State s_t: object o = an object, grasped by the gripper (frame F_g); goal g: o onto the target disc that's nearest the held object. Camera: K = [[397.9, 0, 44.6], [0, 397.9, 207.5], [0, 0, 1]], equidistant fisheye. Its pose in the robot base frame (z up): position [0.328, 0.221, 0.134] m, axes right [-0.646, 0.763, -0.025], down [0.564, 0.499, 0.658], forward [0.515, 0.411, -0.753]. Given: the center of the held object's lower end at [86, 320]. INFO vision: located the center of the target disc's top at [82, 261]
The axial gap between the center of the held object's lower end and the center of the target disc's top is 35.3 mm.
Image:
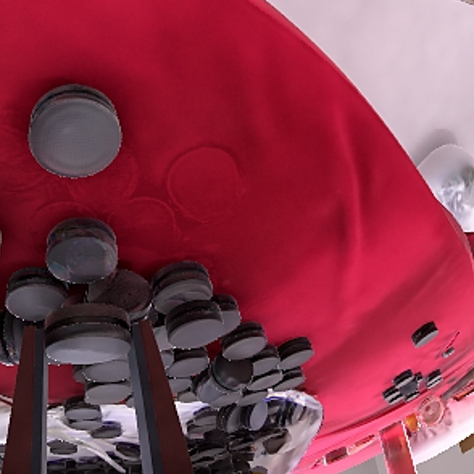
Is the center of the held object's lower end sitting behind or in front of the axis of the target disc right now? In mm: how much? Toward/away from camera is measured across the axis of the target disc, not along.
In front, 5.0 mm
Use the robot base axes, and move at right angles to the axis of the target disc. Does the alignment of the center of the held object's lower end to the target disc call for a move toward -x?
No
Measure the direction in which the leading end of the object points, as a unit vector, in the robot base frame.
[-0.11, -0.12, -0.99]
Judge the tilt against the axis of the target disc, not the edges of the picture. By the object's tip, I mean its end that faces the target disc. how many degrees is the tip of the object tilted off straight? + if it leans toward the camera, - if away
+9.0°
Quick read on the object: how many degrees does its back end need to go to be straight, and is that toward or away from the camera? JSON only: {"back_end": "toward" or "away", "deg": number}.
{"back_end": "toward", "deg": 9.0}
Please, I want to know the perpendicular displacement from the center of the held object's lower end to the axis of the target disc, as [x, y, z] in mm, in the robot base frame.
[3.9, 3.2, 0.0]
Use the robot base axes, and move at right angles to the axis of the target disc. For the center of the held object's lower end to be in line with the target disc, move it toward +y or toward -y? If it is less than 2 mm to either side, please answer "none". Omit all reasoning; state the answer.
+y
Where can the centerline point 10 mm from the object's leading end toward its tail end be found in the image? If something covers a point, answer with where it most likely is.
[87, 344]
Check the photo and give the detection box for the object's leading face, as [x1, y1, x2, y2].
[44, 302, 128, 336]
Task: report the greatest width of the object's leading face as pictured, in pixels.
84 px
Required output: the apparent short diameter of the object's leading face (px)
33 px
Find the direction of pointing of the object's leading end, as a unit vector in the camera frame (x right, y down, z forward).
[0.00, -0.77, 0.64]
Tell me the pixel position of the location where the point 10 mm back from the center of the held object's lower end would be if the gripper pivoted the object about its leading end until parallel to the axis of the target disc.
[87, 342]
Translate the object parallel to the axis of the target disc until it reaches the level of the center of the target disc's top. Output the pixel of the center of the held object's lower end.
[83, 254]
